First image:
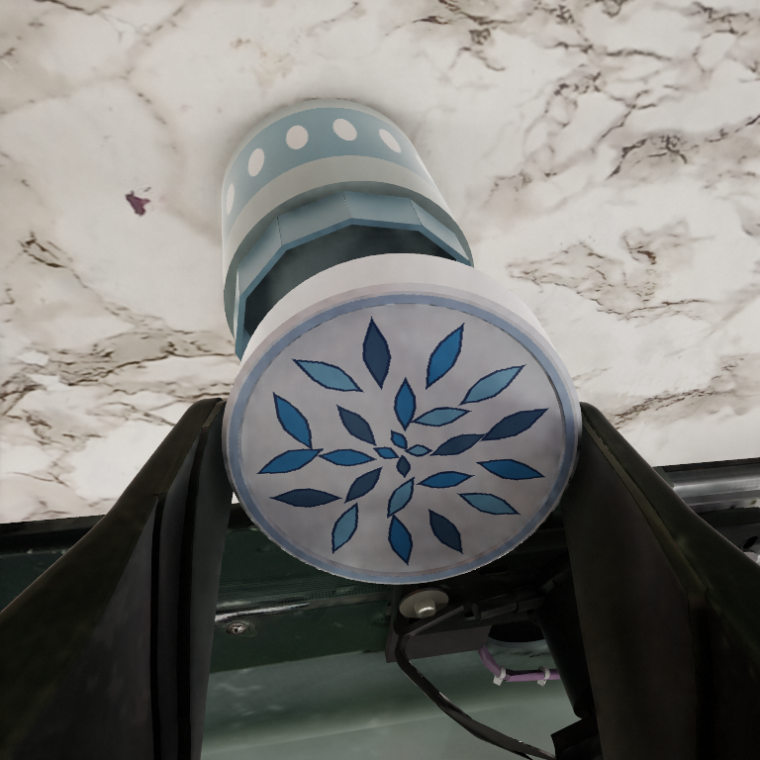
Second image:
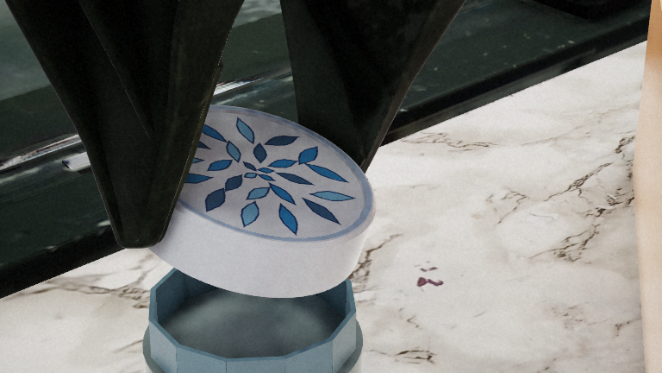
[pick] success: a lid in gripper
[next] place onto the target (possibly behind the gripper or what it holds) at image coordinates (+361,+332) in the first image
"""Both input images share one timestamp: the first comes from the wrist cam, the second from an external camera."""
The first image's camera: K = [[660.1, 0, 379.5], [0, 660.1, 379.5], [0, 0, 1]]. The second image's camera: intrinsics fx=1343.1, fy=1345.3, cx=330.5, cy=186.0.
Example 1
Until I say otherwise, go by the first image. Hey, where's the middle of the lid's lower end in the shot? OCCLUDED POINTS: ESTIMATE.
(398, 409)
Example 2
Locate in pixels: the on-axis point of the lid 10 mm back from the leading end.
(401, 437)
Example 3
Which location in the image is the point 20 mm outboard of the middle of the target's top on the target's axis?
(377, 391)
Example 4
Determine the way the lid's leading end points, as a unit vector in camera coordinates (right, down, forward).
[-0.02, -0.47, 0.88]
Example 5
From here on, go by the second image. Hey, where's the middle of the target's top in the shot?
(252, 299)
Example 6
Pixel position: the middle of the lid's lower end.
(242, 220)
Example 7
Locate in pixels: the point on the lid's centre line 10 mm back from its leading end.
(252, 188)
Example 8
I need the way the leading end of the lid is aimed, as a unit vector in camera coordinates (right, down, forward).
[-0.29, 0.82, 0.50]
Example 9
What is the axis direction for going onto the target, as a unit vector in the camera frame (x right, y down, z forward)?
[-0.01, 0.88, 0.48]
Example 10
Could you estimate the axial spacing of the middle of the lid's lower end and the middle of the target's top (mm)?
26.4
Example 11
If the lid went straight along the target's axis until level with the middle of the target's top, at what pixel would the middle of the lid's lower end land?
(244, 304)
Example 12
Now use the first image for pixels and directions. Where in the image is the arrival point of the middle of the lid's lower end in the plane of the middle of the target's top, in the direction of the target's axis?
(374, 330)
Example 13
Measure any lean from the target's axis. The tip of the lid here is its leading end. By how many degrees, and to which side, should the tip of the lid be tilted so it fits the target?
6° to the left
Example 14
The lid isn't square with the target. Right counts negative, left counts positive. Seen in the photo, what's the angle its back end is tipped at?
6°
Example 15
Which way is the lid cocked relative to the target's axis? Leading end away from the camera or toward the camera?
Away
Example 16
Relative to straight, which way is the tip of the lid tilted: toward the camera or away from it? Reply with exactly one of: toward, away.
away
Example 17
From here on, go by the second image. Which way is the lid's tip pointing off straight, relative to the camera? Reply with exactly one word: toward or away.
away
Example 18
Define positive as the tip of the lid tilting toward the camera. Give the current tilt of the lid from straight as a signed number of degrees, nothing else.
-4
